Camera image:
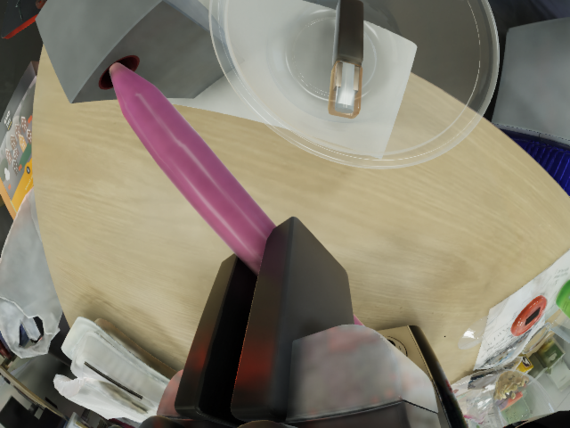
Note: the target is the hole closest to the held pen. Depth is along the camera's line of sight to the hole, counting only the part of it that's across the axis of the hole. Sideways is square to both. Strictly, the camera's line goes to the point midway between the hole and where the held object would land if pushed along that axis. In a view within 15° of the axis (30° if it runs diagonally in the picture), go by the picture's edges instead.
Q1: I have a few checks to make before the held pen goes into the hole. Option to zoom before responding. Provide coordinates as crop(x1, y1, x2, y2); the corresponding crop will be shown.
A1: crop(40, 0, 250, 210)
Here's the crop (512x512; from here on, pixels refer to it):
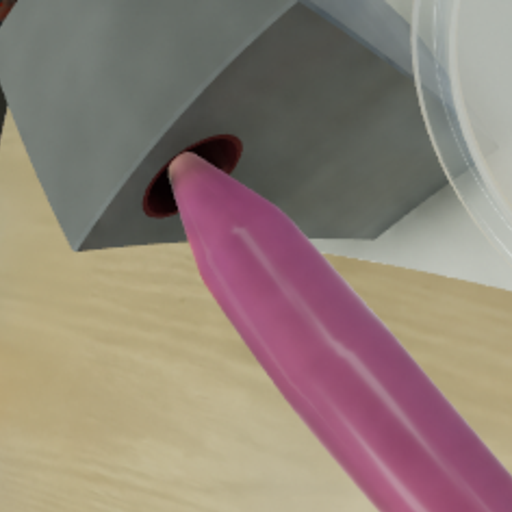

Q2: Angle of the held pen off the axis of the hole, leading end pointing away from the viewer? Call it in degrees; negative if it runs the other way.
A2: 6

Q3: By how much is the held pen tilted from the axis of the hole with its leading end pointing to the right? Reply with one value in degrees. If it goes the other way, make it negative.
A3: -4

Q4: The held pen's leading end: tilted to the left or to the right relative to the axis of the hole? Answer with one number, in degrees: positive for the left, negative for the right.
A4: 4

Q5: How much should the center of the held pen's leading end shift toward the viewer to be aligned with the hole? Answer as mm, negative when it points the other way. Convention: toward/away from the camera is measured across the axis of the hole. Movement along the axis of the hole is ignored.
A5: -9.4

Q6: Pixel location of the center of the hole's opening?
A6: [192, 177]

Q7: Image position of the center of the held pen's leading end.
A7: [178, 161]

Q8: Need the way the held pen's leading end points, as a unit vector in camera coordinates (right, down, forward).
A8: [-0.62, -0.75, -0.24]

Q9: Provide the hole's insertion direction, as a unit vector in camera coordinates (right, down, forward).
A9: [-0.53, -0.78, -0.32]

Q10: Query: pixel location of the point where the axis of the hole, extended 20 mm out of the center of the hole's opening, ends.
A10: [275, 311]

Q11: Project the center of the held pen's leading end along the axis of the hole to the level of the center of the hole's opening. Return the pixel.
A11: [168, 143]

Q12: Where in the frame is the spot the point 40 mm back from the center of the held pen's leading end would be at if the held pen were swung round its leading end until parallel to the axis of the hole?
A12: [394, 489]

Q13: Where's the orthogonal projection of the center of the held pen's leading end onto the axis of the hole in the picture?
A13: [202, 193]
